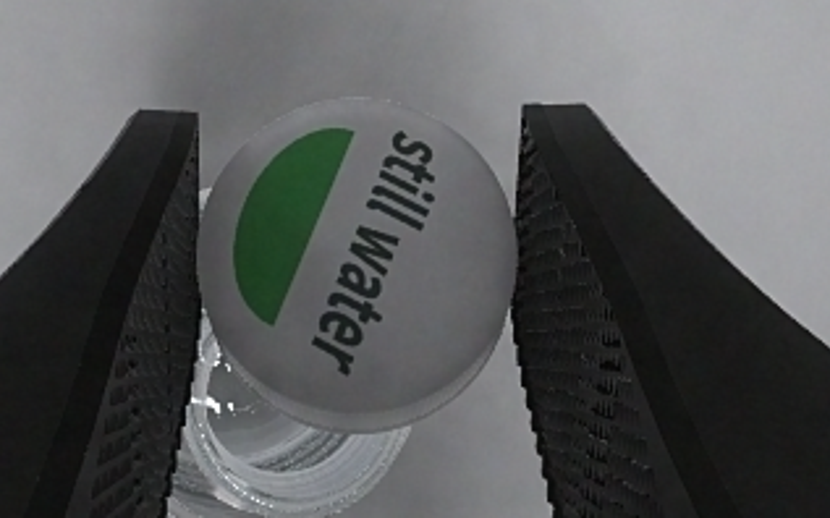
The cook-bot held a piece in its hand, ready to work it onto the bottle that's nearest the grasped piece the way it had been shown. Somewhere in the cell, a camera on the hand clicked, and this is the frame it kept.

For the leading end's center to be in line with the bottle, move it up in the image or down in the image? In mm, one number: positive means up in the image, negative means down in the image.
-14
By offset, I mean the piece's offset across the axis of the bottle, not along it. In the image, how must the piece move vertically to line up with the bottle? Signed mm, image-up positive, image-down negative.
-14 mm
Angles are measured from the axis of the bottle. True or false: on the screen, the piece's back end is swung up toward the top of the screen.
True
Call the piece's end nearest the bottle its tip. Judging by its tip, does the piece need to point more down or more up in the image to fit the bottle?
up
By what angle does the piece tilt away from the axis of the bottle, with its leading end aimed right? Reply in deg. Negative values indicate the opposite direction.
9.0
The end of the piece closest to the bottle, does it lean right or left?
It leans right.
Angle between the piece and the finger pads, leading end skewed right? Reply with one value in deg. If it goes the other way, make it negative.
0.3
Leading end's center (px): (357, 276)
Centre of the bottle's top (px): (301, 399)
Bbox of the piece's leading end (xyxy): [206, 135, 509, 434]
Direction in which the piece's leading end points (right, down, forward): [0.00, 0.47, 0.88]
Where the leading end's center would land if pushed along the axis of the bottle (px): (332, 274)
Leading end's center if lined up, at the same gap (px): (322, 420)
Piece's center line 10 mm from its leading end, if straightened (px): (373, 277)
